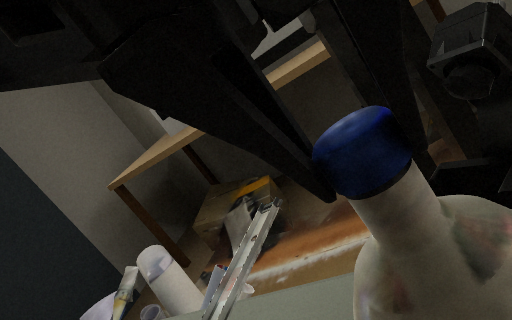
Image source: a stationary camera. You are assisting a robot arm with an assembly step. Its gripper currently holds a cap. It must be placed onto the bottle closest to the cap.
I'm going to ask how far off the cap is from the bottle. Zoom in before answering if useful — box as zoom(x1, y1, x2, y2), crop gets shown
zoom(320, 100, 470, 250)
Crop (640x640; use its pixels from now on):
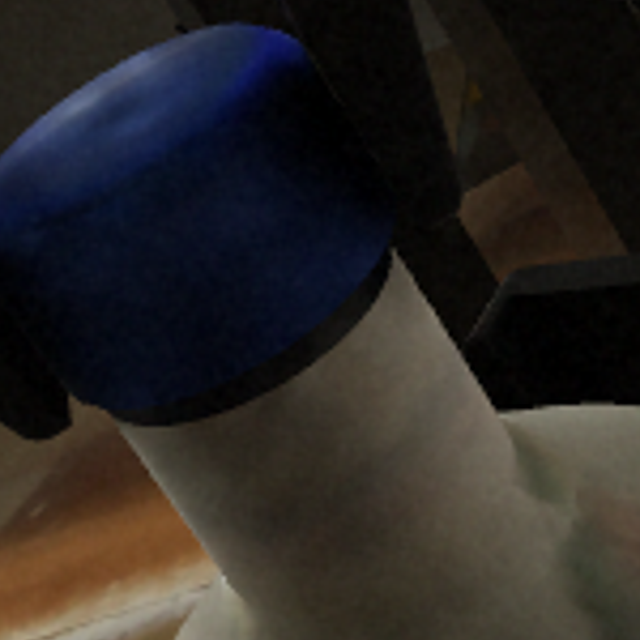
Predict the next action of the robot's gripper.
Shift the cap 0.2 cm toward the camera. Then push it straight on.
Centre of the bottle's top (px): (239, 319)
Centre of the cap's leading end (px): (220, 283)
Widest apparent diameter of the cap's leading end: 384 px
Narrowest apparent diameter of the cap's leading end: 165 px
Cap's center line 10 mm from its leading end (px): (150, 182)
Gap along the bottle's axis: 0.3 cm
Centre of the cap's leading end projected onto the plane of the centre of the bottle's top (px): (236, 309)
